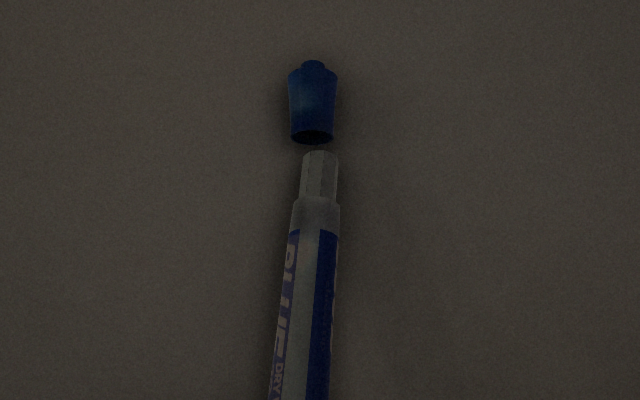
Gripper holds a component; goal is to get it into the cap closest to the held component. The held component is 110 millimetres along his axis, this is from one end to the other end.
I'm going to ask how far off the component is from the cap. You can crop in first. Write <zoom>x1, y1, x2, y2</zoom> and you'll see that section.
<zoom>210, 90, 390, 270</zoom>
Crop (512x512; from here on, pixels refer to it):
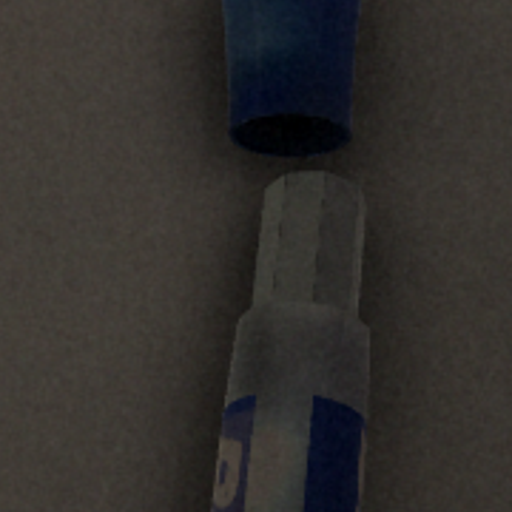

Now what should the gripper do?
Tilt the component's back end 4 degrees to the right and 12 degrees further from the camera, pivoting on its leading end. Move the component 3.4 mm to the left. Then guide it straight in.
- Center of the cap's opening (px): [290, 135]
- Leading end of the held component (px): [316, 197]
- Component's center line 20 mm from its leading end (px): [302, 339]
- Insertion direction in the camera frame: [0.01, -0.97, 0.26]
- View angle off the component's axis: 59 degrees
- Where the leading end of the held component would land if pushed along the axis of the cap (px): [316, 137]
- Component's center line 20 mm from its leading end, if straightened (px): [314, 351]
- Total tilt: 13 degrees
